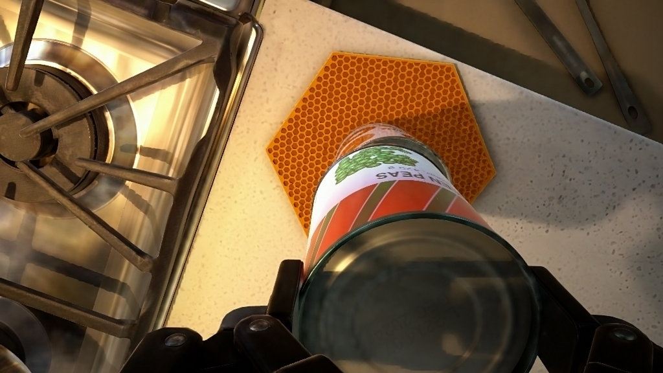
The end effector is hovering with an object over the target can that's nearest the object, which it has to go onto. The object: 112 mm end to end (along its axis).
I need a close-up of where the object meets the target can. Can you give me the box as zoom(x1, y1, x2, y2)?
zoom(200, 23, 550, 373)
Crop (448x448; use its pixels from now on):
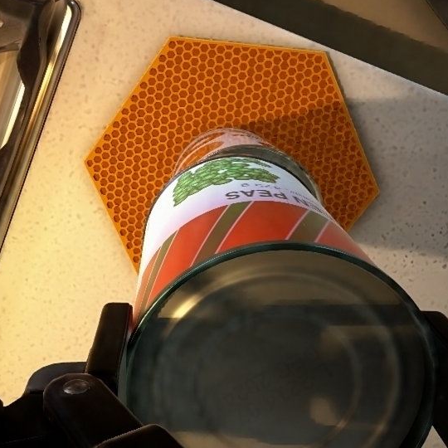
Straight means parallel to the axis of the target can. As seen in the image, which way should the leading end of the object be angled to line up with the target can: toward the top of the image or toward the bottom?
bottom
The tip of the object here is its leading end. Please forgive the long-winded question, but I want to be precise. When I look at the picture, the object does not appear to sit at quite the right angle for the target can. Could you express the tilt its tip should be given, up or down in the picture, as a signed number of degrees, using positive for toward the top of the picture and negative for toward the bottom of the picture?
-4°
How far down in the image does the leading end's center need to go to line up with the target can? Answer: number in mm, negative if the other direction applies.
-0.3
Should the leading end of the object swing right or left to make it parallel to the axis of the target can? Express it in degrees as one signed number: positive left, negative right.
0
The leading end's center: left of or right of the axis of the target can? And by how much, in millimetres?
Left, 9.5 mm
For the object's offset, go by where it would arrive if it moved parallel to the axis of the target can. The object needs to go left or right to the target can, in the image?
Right
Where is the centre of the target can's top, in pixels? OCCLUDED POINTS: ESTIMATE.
[246, 222]
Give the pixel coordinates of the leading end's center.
[233, 243]
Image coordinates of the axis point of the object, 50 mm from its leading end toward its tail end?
[247, 291]
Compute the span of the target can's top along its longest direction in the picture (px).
157 px
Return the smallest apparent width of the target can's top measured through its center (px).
151 px
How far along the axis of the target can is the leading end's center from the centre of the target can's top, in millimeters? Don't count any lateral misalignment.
Can't tell exactly when looking along the axis: about 26 to 56 mm. A side view would help.
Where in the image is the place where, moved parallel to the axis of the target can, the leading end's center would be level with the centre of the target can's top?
[226, 223]
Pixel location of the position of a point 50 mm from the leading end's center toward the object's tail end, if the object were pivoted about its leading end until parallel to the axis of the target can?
[247, 282]
